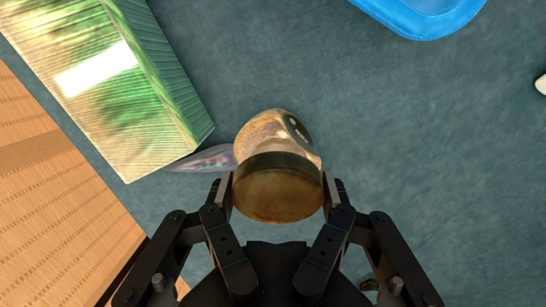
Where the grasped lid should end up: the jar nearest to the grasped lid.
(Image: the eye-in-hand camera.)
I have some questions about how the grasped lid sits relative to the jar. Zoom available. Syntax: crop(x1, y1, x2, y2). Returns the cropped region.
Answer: crop(180, 100, 380, 300)
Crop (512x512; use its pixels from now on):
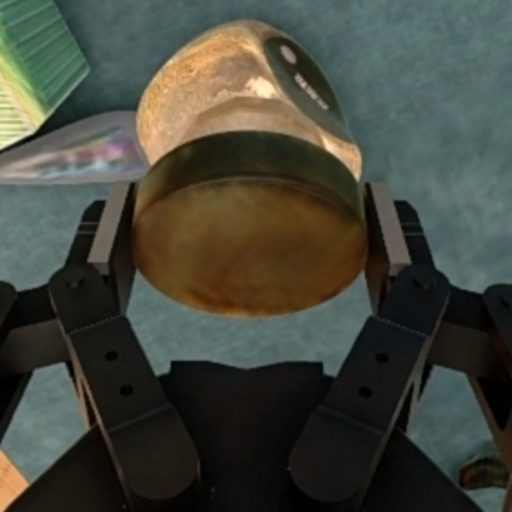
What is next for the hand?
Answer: Tilt the grasped lid's rear end 26 degrees to the near side, pivoting on its leading end. Move the grasped lid 1.0 mm right and 9.7 mm to the far side. Then push it straight on.
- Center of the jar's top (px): [252, 187]
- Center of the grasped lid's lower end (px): [249, 207]
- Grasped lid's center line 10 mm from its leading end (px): [249, 235]
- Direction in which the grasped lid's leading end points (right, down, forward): [0.02, -0.71, 0.71]
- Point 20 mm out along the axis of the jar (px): [253, 213]
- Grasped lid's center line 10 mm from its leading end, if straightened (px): [249, 223]
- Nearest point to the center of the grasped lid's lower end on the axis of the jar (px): [253, 237]
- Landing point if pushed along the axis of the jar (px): [248, 162]
